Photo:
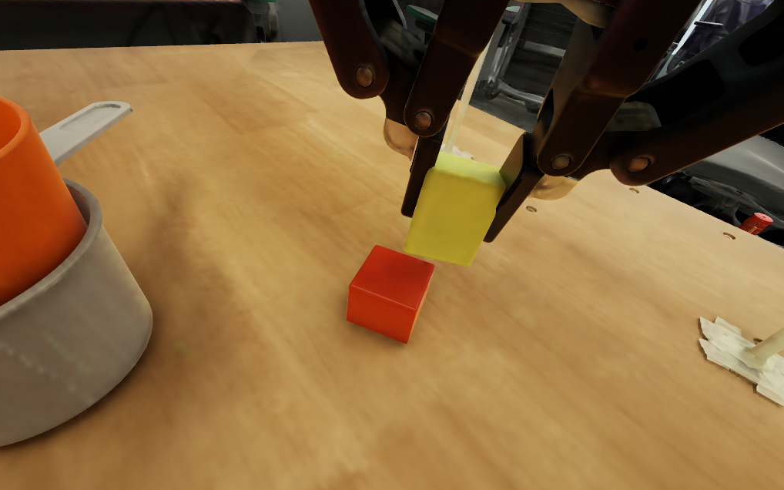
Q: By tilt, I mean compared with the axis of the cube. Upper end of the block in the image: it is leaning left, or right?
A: right
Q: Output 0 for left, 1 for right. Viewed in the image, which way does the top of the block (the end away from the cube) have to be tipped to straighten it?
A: 0
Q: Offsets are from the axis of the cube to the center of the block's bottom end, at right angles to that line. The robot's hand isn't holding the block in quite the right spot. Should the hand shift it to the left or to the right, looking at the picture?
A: It should shift it to the left.
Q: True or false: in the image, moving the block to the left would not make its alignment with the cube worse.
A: True
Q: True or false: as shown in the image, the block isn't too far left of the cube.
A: True
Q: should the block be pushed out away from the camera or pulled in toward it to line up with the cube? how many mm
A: pulled in toward the camera, 5.2 mm
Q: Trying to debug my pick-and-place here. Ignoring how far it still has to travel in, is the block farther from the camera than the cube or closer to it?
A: Farther
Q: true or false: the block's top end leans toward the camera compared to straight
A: false
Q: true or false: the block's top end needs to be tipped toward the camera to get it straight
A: true
